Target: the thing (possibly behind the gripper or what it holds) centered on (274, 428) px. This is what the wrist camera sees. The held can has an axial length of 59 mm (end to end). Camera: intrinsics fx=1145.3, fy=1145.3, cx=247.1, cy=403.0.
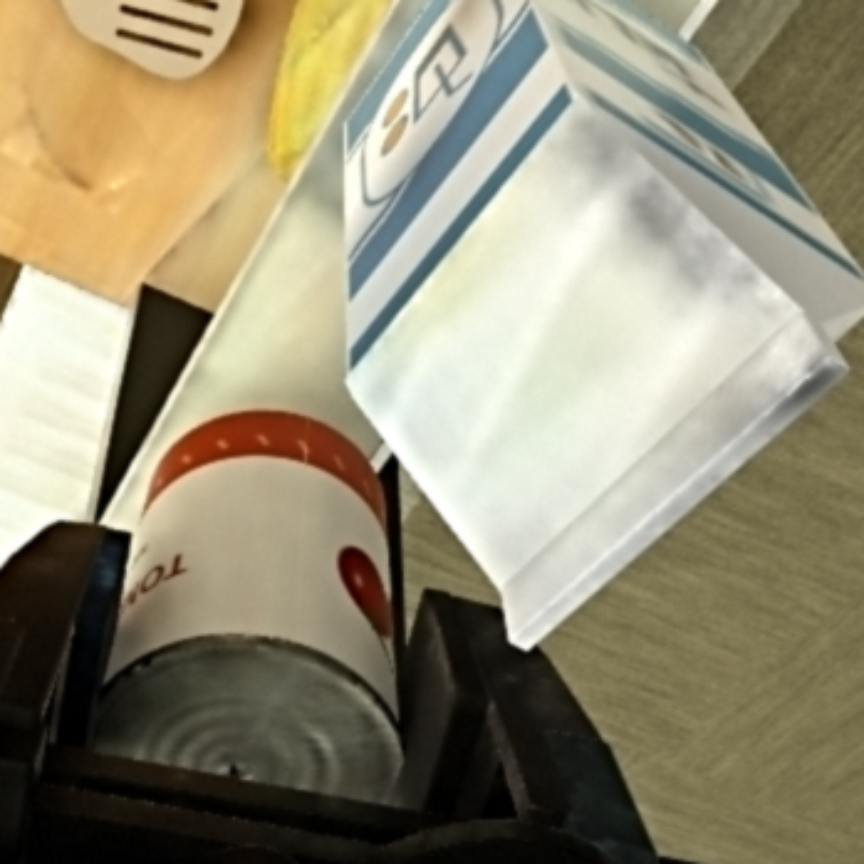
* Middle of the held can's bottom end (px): (265, 512)
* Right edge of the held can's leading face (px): (384, 523)
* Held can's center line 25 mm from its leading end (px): (258, 605)
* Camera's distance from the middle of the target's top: 21.9 cm
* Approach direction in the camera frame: [0.07, -0.59, 0.80]
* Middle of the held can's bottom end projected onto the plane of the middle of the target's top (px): (272, 428)
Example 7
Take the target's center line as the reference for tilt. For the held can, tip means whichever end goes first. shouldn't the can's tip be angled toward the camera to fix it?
yes
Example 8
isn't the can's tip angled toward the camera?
no
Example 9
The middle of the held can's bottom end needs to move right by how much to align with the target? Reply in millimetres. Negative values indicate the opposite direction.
+0.4
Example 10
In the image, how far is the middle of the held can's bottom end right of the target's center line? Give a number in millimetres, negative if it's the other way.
-0.4
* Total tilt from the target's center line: 7 degrees
